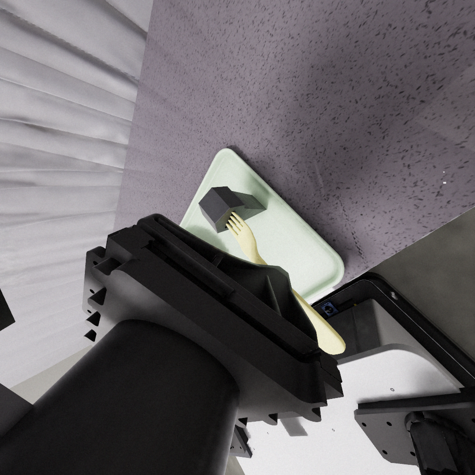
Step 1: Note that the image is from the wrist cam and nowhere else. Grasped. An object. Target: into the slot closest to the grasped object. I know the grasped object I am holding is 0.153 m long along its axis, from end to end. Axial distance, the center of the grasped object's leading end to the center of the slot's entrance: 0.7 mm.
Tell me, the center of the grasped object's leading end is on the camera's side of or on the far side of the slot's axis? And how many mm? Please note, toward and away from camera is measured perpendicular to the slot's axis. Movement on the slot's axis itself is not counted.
Hard to tell from this view: probably between 16.0 mm to the camera's side and 4.0 mm to the camera's side. I'd look again from closer, or from another side.
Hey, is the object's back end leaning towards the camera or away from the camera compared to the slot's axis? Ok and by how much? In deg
0°
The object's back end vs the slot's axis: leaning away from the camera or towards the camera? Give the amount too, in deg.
0°
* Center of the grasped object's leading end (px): (229, 217)
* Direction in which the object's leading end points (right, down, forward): [-0.62, -0.72, 0.33]
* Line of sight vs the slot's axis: 65°
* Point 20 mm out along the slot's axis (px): (241, 231)
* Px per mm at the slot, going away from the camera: 0.4
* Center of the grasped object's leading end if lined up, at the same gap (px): (231, 220)
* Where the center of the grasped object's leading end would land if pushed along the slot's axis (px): (229, 217)
